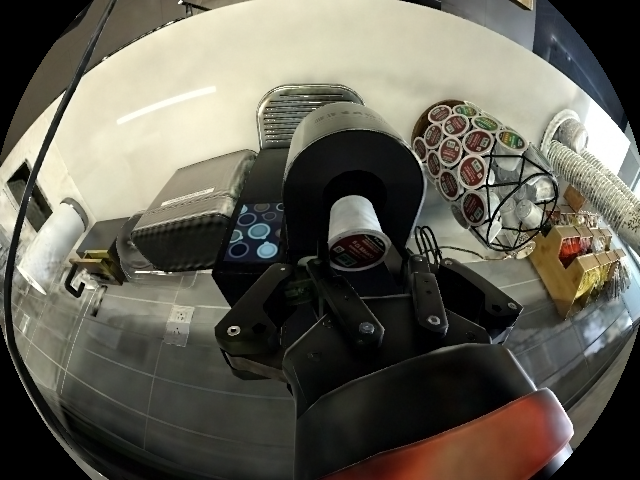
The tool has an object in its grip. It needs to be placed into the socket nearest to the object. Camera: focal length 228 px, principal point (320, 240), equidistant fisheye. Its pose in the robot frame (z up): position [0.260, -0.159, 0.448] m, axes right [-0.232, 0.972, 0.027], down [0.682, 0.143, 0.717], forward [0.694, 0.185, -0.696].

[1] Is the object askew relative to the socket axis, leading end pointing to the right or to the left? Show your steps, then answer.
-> Leading end at (351, 210)
30 mm back along its center line: (355, 237)
If it were straight, that would be at (356, 235)
The difference has a component of 1.6 px to the left
At about 1.31 px/mm, that's 1.6 / 1.31 = 1.2 mm
Its rear end leans asin(1.2 / 30) = 2° that way, so its leading end points to the right
=> right
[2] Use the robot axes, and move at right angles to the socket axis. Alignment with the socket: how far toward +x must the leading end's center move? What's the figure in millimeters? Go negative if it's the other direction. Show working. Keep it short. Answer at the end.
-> Move to the right ≈ 4.9 mm, along [-0.48, 0.87, 0.00]
Move away from the viewer ≈ -8.9 mm, along [0.87, 0.48, 0.00]
x: 4.9 × -0.48 + -8.9 × 0.87 = -10.1 mm
=> -10.1
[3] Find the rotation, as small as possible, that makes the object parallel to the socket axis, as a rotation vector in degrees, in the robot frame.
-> [0, -4, 0]
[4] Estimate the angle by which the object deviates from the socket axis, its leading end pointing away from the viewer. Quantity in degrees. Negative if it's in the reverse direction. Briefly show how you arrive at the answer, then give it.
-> If it were straight, the object would be seen about 39° from end-on
It's seen about 43° from end-on
Its rear end leans 43 - 39 = 4° away from the viewer, so its leading end points toward the viewer
=> -4
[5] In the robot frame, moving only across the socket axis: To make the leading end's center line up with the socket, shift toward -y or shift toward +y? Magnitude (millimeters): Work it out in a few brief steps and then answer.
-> Move to the right ≈ 4.9 mm, along [-0.48, 0.87, 0.00]
Move away from the viewer ≈ -8.9 mm, along [0.87, 0.48, 0.00]
y: 4.9 × 0.87 + -8.9 × 0.48 = 0.0 mm
=> 0.0 mm
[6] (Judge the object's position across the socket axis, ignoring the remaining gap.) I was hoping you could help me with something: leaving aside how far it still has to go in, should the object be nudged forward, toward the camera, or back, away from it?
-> forward
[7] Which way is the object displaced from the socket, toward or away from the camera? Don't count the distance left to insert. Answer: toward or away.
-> away
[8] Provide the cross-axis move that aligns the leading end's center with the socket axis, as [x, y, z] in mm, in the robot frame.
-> [-10.2, 0.0, 0.0]
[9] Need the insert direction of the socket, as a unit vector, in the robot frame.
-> [0.00, 0.00, -1.00]
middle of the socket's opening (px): (354, 199)
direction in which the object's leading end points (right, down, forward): [0.00, -0.77, 0.64]
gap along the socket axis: 2.7 mm
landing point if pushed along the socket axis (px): (351, 208)
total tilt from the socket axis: 4 degrees
